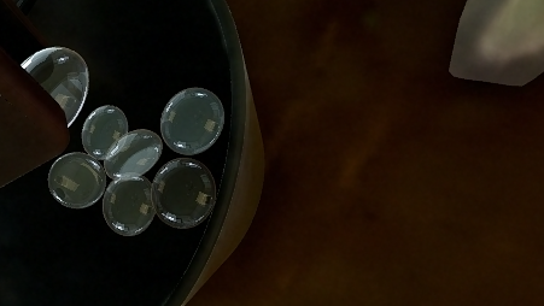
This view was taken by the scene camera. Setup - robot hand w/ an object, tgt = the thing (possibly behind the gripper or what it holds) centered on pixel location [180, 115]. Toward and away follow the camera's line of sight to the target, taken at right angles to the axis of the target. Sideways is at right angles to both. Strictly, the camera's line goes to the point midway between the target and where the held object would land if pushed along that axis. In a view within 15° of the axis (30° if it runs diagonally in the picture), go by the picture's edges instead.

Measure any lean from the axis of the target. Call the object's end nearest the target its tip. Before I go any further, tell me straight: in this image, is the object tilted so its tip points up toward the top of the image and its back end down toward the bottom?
No
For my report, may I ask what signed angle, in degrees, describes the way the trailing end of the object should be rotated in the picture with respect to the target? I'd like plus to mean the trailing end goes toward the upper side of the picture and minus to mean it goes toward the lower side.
-10°
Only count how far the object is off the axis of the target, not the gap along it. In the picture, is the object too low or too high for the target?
It's too low in the picture.
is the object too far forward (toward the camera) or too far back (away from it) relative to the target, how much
too far back, 1.6 mm
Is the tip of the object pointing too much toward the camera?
Yes
